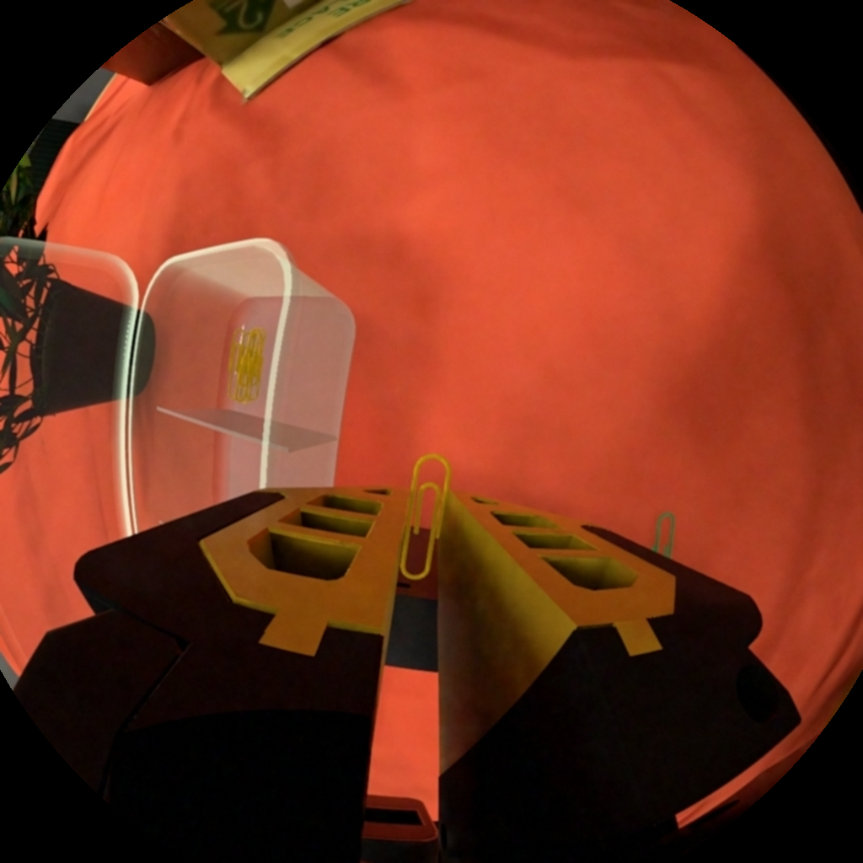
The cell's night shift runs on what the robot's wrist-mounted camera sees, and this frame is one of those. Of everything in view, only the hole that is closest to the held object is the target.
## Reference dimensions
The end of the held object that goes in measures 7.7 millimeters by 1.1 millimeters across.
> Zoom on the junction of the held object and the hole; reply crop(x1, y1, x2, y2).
crop(320, 460, 470, 610)
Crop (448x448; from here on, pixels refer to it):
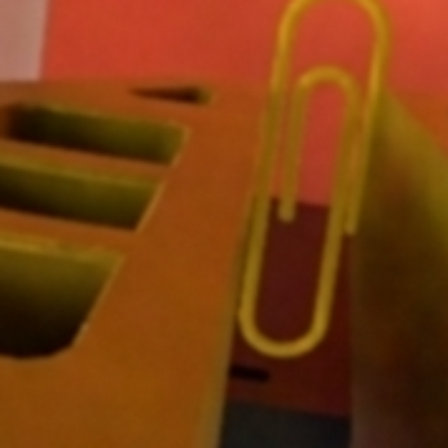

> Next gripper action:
Roll the held object 3° clockwise, as seen from its rear end. Shift the held object 4.7 mm left. Then guide it straight in.

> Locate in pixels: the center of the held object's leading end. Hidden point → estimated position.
(278, 355)

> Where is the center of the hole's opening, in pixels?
(222, 369)

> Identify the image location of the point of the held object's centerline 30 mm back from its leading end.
(323, 39)

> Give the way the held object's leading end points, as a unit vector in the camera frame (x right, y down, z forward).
[-0.14, 0.98, 0.14]

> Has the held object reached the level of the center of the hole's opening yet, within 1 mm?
No

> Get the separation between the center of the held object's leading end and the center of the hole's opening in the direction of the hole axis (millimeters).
2.6 mm

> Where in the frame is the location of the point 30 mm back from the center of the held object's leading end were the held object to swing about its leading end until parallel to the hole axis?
(332, 38)

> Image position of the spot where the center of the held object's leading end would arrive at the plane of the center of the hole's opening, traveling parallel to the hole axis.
(274, 378)
